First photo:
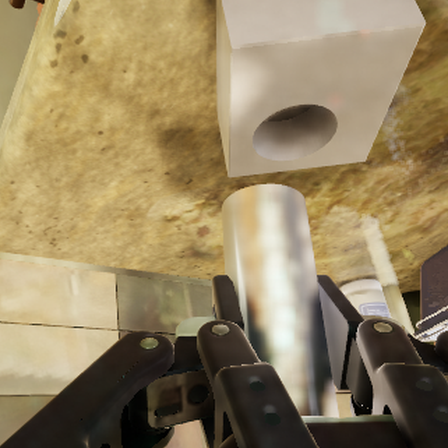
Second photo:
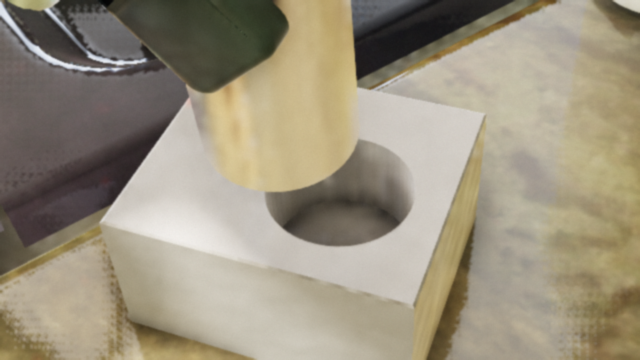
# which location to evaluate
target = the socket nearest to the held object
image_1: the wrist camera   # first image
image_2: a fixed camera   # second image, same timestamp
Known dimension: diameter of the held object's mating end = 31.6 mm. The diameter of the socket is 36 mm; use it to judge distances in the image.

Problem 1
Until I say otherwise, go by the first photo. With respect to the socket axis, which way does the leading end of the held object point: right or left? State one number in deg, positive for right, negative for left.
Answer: 5.0
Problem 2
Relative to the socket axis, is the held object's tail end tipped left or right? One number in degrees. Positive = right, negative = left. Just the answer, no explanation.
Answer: -5.0
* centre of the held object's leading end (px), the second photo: (280, 132)
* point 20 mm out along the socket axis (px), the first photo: (304, 173)
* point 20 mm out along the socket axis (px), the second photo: (337, 126)
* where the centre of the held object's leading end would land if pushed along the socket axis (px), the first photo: (247, 134)
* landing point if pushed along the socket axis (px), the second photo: (292, 245)
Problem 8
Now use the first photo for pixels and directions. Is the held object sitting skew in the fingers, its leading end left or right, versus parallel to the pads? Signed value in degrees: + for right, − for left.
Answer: 0.0
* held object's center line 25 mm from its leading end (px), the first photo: (269, 266)
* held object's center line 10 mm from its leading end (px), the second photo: (275, 96)
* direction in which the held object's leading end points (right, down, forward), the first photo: [-0.02, -0.88, 0.48]
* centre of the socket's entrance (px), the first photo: (294, 134)
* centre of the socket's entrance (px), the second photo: (339, 188)
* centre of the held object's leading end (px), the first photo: (262, 205)
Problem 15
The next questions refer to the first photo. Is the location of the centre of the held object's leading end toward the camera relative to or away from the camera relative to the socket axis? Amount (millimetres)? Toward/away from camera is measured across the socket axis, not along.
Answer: 8.6 mm toward
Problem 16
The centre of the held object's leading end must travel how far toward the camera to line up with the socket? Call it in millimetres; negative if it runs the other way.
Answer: -8.6
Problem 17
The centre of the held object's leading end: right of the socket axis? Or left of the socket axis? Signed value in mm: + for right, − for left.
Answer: -18.4
